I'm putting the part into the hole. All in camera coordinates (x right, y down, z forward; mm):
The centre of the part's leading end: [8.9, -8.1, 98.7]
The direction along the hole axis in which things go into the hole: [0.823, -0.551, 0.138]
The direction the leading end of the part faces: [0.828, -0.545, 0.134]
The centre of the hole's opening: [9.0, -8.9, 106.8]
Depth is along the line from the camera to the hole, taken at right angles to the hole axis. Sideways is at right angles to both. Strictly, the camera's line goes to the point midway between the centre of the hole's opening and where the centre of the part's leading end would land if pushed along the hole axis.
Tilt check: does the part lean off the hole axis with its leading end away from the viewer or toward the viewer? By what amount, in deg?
0 degrees
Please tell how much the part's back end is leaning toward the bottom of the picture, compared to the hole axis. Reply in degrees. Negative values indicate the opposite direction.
0
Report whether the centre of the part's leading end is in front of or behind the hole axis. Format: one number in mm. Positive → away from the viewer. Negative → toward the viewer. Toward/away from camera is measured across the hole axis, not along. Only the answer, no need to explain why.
-8
